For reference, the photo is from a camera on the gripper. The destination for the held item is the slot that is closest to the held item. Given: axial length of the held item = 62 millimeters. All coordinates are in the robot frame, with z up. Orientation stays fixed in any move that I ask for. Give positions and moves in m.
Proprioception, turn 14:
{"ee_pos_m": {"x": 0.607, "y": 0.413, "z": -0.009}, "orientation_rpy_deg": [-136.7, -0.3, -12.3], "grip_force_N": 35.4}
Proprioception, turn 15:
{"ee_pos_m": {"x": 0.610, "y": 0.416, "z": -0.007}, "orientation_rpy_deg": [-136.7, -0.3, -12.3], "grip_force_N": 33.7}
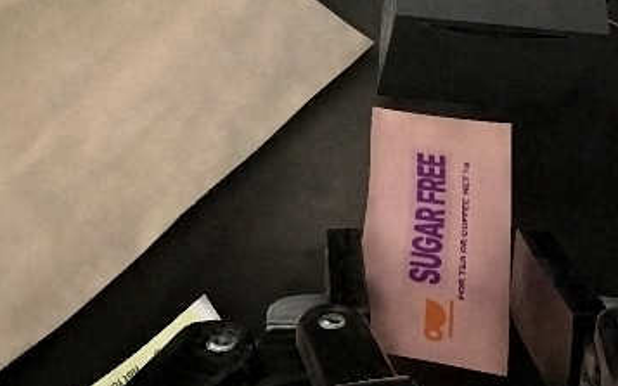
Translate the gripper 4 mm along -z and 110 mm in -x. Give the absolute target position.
{"x": 0.500, "y": 0.416, "z": -0.011}
